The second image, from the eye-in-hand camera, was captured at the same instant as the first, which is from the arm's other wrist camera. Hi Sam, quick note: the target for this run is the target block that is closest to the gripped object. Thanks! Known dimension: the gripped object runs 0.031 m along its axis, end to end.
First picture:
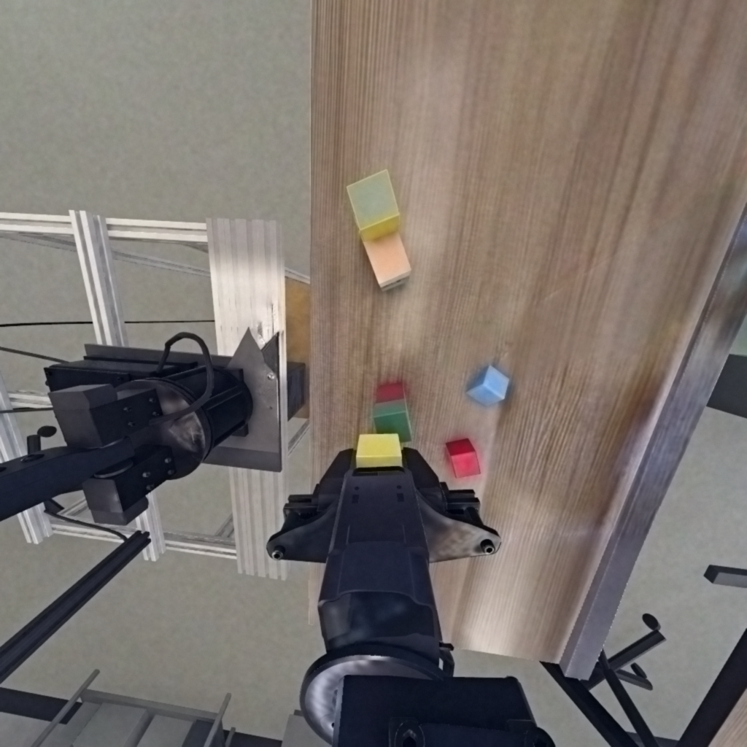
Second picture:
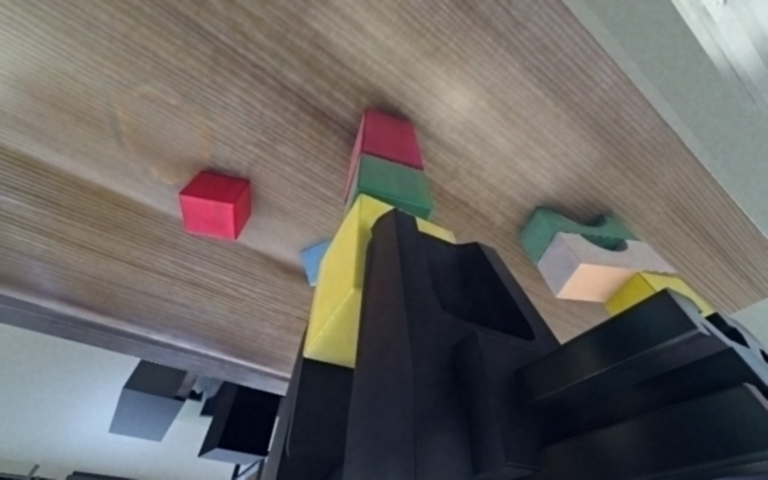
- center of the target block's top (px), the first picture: [392, 429]
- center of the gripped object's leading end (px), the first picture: [379, 451]
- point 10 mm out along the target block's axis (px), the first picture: [392, 435]
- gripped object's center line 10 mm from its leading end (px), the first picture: [379, 458]
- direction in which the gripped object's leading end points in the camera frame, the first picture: [0.02, -0.21, 0.98]
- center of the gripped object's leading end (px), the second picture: [384, 247]
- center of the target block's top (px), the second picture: [384, 229]
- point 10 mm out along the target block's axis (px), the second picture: [385, 247]
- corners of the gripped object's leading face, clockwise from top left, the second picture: [360, 191], [453, 231], [401, 288], [320, 261]
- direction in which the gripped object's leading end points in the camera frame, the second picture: [-0.01, -0.68, 0.73]
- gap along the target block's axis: 23.9 mm
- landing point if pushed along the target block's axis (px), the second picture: [383, 203]
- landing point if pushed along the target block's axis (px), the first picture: [380, 435]
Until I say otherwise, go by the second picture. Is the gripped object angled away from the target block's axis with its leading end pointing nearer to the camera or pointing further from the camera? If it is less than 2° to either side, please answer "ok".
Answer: nearer
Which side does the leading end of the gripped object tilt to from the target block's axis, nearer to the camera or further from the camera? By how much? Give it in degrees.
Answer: 4° nearer
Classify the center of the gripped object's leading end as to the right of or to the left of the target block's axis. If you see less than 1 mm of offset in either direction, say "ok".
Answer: ok
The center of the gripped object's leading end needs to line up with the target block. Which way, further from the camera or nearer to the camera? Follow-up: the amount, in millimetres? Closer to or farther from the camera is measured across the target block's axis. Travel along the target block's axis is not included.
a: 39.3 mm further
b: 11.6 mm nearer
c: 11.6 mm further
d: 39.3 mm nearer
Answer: c
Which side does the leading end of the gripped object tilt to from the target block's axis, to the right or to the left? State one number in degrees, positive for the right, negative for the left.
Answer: 0
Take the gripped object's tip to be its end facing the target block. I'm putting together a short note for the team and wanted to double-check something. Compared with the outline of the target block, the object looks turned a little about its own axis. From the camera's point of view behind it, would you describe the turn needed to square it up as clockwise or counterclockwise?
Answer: Counterclockwise
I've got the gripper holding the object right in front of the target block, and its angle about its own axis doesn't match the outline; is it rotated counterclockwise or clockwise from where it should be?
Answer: It's rotated 11° clockwise from where it should be.
